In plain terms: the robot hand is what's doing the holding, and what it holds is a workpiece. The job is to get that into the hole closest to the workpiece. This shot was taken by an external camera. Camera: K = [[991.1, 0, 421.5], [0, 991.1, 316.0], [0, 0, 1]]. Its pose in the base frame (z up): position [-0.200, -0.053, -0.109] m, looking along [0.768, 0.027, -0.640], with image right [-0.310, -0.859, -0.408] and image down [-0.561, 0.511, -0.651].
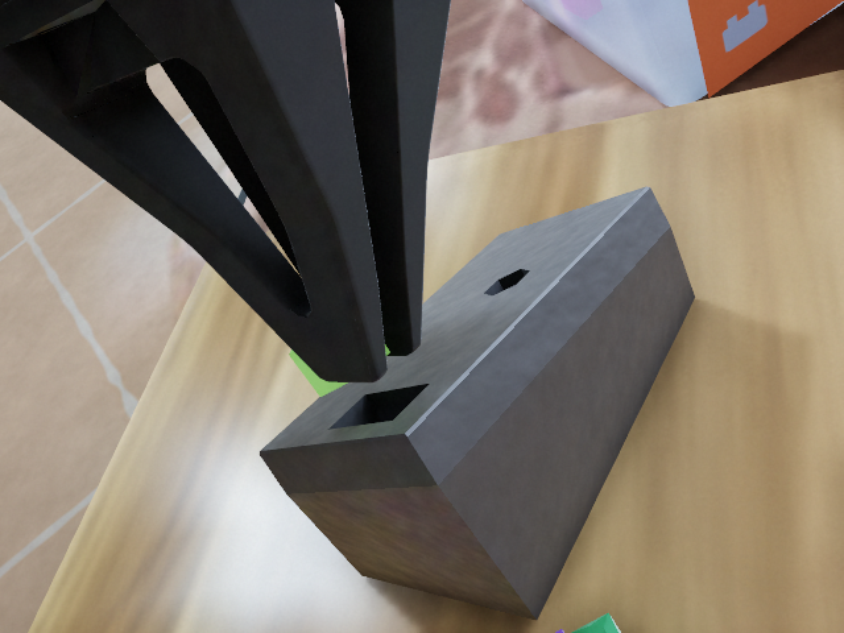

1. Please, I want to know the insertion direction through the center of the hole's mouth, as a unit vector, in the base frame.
[-0.43, 0.00, -0.90]

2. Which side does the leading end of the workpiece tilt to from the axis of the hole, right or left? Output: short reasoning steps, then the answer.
Leading end at (356, 373)
10 mm back along its center line: (322, 328)
If it were straight, that would be at (326, 327)
The difference has a component of 3.9 px left
At about 5.68 px/mm, that's 3.9 / 5.68 = 0.7 mm
Its back end leans asin(0.7 / 10) = 4° that way, so its leading end points right
Answer: Right

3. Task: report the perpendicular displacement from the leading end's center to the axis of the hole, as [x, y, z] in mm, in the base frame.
[-1.8, -0.4, 0.9]

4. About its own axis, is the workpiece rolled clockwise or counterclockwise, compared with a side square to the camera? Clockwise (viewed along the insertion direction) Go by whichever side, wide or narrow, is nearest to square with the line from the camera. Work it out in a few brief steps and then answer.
Across its leading end, its midline runs from (341, 386) to (370, 361)
Square to the camera, that would run from (338, 387) to (374, 360)
So it's rolled about 33° counterclockwise
Answer: Counterclockwise

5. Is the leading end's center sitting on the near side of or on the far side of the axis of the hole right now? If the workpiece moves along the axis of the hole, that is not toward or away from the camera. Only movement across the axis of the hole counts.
Far side

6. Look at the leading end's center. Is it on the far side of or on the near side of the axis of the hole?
Far side

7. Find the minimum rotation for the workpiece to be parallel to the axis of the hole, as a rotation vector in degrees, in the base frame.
[5, -8, -2]

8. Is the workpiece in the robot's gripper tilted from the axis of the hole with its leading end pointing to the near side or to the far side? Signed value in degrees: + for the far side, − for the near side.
-9

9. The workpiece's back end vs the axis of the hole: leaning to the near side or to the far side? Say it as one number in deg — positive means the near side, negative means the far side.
-9

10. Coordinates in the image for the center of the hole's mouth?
(377, 406)

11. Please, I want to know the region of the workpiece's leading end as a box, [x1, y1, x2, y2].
[320, 349, 393, 397]

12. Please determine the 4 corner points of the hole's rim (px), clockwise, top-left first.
(328, 429), (364, 394), (430, 383), (392, 420)

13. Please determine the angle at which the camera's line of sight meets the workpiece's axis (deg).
84°

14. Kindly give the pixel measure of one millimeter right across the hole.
5.6

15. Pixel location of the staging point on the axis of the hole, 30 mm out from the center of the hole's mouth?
(287, 265)

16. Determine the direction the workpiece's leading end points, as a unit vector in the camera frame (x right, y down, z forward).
[0.58, 0.81, 0.10]

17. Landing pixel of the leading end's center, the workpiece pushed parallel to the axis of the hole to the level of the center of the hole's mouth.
(375, 404)

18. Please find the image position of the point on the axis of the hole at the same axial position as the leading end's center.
(358, 375)
